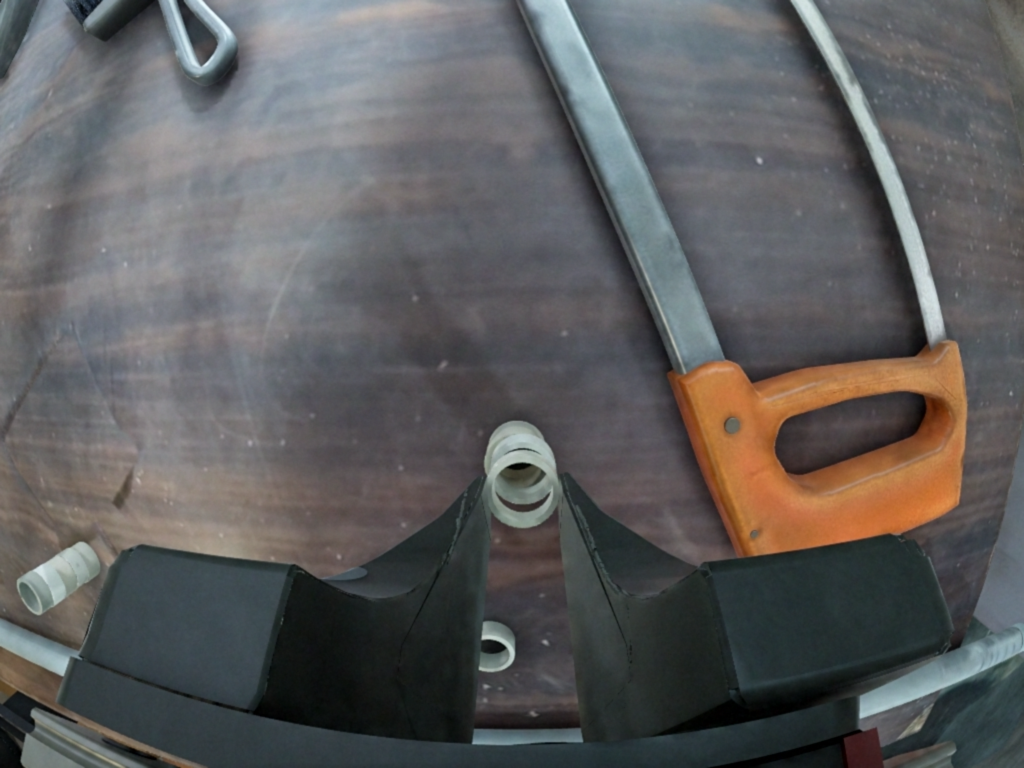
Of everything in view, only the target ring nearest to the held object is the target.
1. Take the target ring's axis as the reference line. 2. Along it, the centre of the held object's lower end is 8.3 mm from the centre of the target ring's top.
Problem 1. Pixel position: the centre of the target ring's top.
[522, 473]
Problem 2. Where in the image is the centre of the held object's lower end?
[523, 484]
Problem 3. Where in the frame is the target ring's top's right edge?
[556, 473]
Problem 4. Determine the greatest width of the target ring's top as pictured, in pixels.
67 px
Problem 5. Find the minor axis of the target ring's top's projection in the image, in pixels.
63 px
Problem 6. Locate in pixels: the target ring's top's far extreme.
[522, 504]
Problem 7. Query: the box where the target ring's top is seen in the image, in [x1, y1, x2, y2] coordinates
[489, 441, 556, 504]
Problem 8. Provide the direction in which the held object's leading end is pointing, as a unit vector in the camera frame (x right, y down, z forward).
[0.04, -0.02, 1.00]
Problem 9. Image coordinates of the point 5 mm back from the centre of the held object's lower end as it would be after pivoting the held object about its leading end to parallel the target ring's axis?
[523, 491]
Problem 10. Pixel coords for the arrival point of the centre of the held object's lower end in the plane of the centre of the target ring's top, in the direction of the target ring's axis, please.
[523, 475]
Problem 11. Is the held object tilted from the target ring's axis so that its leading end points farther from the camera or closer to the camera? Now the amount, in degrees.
farther, 9 degrees
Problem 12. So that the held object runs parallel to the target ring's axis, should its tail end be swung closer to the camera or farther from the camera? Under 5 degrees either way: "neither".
farther
